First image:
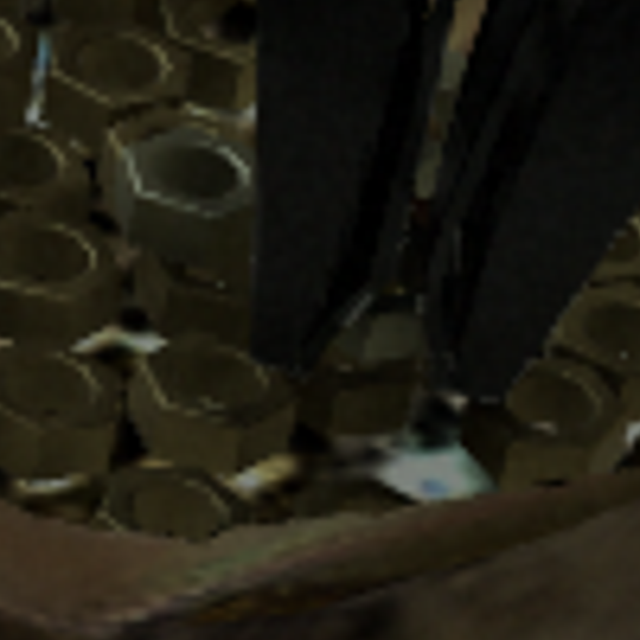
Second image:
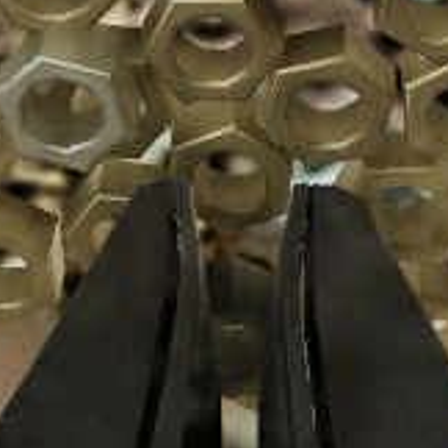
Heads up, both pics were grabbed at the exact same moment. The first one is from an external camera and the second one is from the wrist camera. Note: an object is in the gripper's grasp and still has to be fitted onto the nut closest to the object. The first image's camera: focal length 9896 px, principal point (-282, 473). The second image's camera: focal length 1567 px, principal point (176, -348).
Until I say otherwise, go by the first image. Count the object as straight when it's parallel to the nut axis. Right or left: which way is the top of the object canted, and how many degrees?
Right, 3 degrees
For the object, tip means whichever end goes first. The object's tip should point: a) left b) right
b
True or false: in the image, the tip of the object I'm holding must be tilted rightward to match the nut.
True
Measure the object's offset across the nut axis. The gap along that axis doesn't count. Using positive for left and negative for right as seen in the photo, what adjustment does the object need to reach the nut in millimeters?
+0.7 mm
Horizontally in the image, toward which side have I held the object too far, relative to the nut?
The right.
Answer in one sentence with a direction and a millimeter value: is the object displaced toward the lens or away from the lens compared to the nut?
It is displaced 4.3 mm toward the lens.
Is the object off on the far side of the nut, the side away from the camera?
No
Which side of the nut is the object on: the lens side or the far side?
the lens side
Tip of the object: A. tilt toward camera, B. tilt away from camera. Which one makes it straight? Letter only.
A
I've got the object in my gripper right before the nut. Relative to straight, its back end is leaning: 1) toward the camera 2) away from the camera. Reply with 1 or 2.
1
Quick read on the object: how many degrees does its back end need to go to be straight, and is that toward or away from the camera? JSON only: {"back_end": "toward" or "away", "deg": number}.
{"back_end": "away", "deg": 7}
